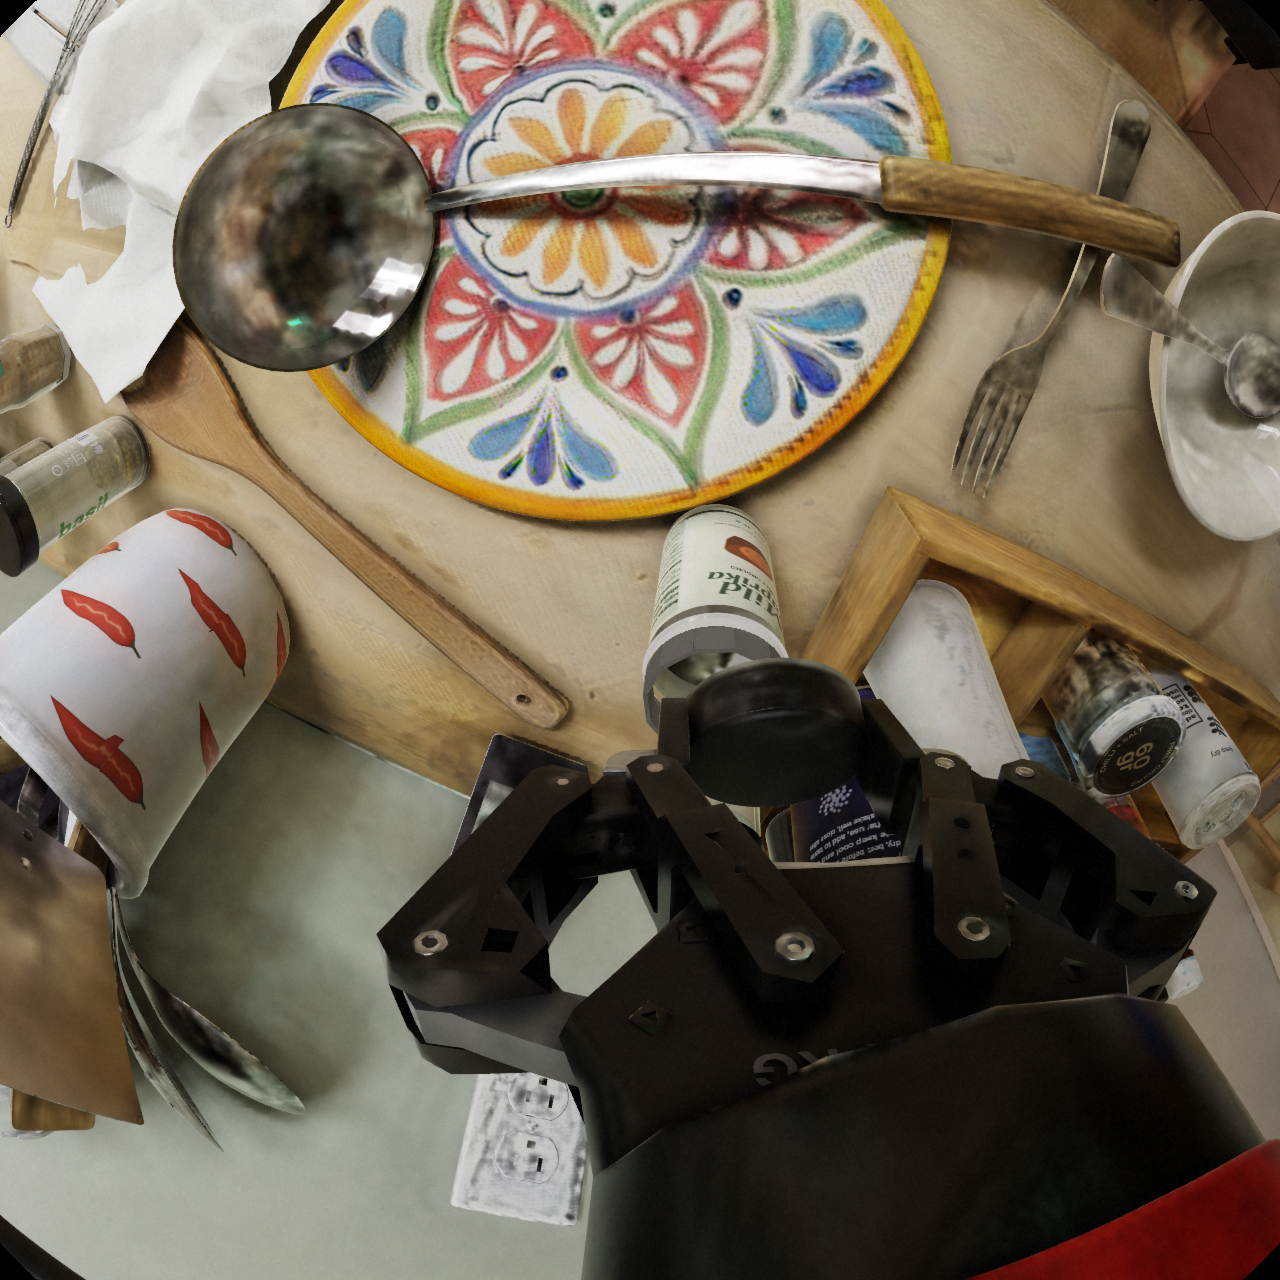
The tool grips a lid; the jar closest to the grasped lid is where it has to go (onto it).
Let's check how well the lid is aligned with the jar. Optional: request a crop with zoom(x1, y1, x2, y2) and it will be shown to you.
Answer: zoom(590, 550, 960, 920)
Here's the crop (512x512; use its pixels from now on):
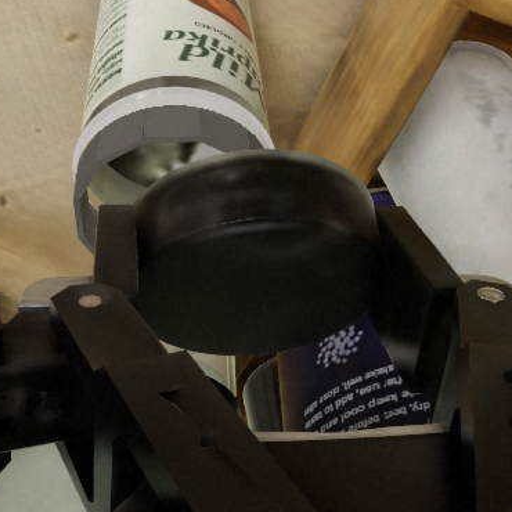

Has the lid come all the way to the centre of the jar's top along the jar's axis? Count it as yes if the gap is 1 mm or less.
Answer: no

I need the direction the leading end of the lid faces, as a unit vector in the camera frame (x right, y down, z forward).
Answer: [0.04, -0.73, 0.68]

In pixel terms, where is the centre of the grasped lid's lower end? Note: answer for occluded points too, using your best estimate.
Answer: [250, 230]

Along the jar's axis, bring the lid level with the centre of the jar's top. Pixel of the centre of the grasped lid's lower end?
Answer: [246, 191]

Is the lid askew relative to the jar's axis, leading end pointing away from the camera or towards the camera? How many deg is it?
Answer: 12° towards

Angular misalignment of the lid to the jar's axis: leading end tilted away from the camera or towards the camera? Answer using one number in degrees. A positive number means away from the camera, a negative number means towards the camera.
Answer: -12

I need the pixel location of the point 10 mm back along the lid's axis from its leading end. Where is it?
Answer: [254, 272]

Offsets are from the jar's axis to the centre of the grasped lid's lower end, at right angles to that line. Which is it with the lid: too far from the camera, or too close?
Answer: Too close to the camera, 6.5 mm.

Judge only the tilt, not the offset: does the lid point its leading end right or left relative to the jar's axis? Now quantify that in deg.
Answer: 1° left

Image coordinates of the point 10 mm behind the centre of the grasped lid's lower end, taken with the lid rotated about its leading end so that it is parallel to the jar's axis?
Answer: [253, 265]

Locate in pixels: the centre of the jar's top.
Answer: [175, 217]

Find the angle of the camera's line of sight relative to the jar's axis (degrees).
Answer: 42
